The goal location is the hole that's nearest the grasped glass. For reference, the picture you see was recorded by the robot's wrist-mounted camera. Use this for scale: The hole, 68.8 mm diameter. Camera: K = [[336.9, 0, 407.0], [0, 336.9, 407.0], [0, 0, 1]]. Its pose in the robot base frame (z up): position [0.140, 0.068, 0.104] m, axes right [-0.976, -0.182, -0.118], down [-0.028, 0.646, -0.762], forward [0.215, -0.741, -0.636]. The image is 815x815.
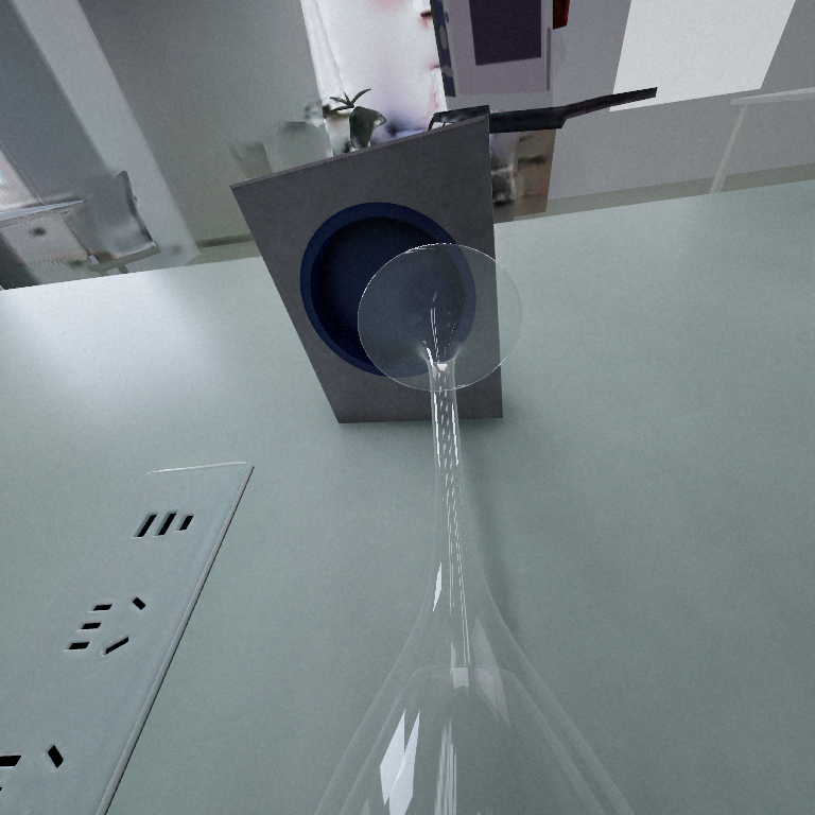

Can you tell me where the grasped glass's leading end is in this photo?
[438, 326]
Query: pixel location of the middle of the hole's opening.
[385, 304]
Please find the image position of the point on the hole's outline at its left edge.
[310, 273]
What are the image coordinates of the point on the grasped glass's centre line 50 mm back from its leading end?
[443, 410]
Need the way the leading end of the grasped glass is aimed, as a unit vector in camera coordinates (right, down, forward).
[0.03, -0.70, 0.71]
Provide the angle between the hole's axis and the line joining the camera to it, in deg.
28°
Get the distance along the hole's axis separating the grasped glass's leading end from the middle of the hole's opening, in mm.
7 mm
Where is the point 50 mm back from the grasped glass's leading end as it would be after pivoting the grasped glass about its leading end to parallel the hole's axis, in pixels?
[419, 401]
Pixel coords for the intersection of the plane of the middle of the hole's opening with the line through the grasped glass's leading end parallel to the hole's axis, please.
[440, 319]
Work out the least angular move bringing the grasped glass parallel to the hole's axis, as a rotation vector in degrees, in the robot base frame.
[5, 0, -8]
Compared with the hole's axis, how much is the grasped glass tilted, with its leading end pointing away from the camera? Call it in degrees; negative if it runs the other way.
0
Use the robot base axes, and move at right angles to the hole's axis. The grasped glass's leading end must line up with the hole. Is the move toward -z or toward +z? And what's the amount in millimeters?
+z, 8 mm
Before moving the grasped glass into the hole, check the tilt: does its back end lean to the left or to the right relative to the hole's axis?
Right
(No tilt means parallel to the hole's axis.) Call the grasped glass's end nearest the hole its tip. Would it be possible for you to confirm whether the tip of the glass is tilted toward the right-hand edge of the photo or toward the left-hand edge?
It is tilted toward the left-hand edge.
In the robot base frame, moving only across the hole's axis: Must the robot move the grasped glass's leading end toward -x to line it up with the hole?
No
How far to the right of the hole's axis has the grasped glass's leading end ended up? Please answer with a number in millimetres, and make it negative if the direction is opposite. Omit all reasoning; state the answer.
25
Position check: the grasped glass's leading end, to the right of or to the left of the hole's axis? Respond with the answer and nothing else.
Right
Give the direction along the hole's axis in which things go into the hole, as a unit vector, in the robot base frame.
[0.00, -1.00, 0.00]
